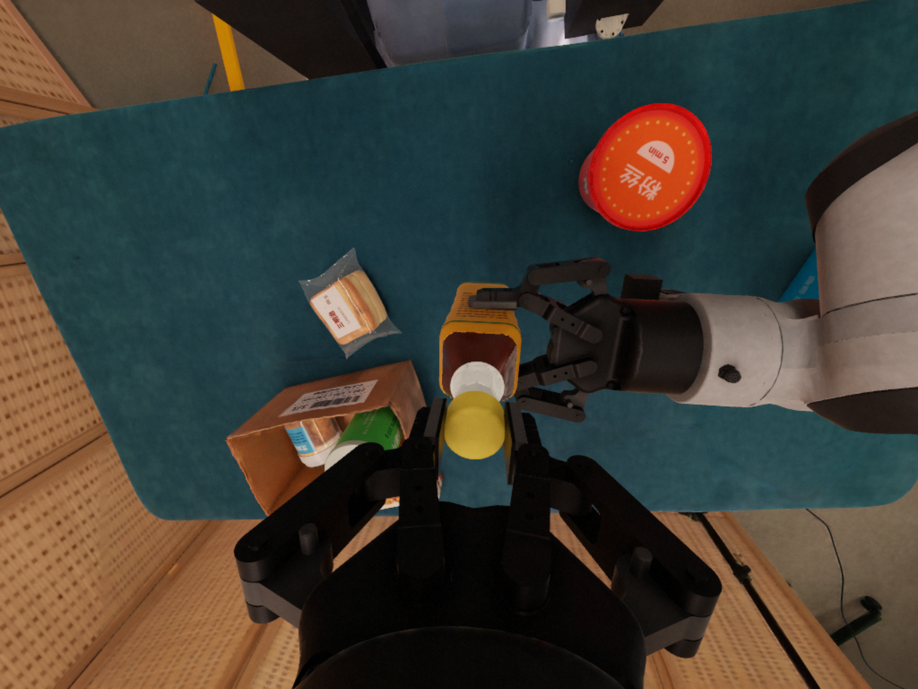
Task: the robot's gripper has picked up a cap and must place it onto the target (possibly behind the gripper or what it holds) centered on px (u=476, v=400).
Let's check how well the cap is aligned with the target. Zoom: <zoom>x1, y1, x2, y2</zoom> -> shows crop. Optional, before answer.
<zoom>410, 340, 510, 440</zoom>
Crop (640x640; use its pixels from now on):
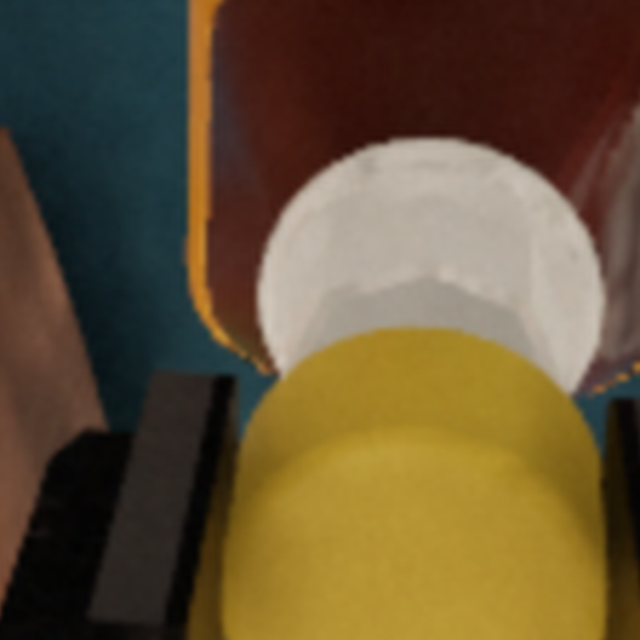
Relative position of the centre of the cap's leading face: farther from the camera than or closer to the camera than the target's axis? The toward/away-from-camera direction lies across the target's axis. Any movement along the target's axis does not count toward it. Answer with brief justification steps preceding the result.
Leading end at (418, 490), target at (423, 391)
Gap along the axis ≈ 13.2 mm
Pushed straight on, it lands at (423, 411)
Its miss has a component of 20.5 px farther from the camera
Scale that way ≈ 10.0 px/mm
Offset = 20.5 / 10.0 = 2.0 mm
Final answer: farther
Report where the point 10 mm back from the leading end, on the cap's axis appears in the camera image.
(414, 558)
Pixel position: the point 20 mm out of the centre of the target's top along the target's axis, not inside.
(416, 513)
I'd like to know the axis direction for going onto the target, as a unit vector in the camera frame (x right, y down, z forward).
[0.07, -0.35, 0.93]
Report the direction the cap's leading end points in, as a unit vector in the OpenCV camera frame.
[0.07, -0.35, 0.93]
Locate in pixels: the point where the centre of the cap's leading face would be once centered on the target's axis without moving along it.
(418, 469)
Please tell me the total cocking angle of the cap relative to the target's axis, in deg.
0
